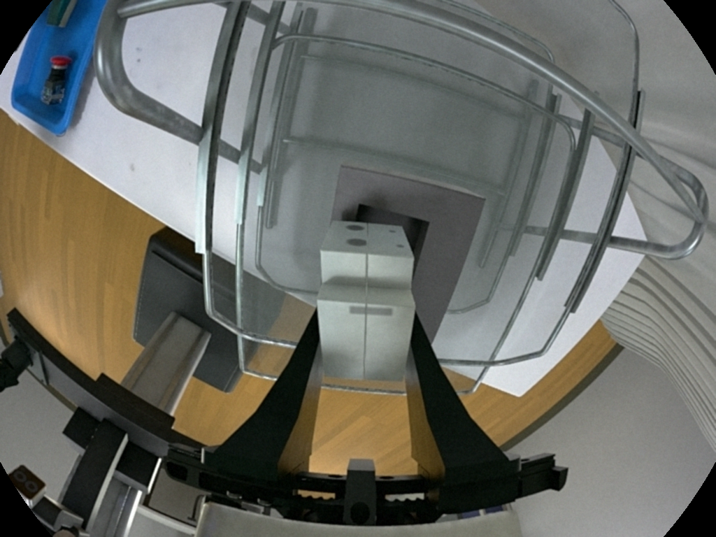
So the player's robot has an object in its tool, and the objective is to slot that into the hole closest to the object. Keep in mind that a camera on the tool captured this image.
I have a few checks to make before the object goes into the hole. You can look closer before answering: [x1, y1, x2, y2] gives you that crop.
[200, 110, 480, 390]
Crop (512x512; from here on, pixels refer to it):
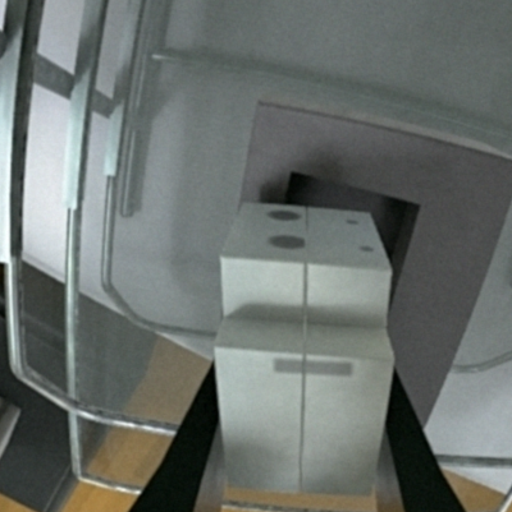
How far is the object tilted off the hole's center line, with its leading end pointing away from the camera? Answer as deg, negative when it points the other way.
-2.8
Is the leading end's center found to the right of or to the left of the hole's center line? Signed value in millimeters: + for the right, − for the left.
-7.8
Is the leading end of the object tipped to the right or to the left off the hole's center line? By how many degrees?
right, 5.0°
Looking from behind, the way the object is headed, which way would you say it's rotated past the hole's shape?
Counterclockwise.
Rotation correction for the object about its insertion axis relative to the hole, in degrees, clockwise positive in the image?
+10.6
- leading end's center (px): (303,317)
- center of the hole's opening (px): (328,305)
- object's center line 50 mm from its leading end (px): (301,448)
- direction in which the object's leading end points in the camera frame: [0.03, -0.50, 0.87]
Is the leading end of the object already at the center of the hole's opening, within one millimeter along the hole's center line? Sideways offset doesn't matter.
no
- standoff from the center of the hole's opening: 6.7 mm
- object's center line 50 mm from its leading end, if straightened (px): (320,437)
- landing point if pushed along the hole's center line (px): (302,306)
